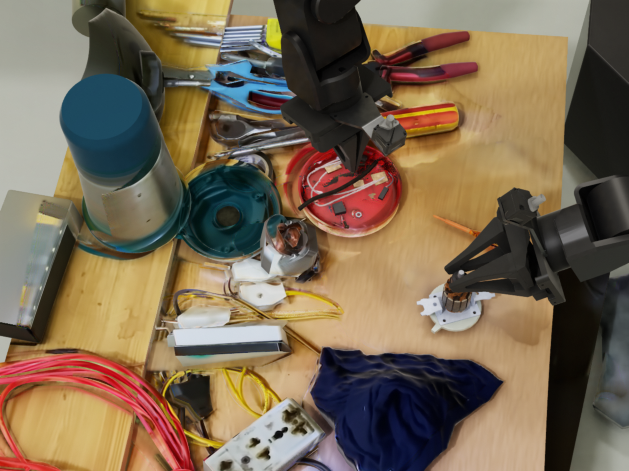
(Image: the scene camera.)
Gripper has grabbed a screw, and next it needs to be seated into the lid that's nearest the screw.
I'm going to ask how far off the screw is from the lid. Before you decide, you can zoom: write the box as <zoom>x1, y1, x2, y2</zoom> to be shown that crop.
<zoom>240, 60, 430, 250</zoom>
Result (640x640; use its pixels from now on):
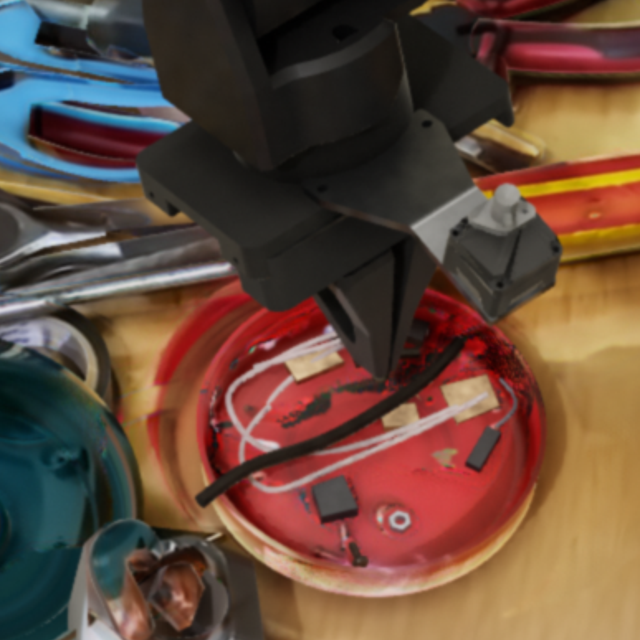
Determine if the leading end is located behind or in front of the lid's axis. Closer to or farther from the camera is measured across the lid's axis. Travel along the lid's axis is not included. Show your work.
Leading end at (380, 378), lid at (371, 424)
Gap along the axis ≈ 3.0 mm
Pushed straight in, it lands at (380, 383)
Its miss has a component of 42.0 px away from the viewer
Scale that way ≈ 2.61 px/mm
Offset = 42.0 / 2.61 = 16.1 mm
So: behind
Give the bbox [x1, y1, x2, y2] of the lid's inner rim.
[202, 286, 540, 567]
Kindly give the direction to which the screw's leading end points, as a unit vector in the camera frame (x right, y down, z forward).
[0.03, 0.55, 0.83]
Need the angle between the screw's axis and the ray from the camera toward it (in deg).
36°
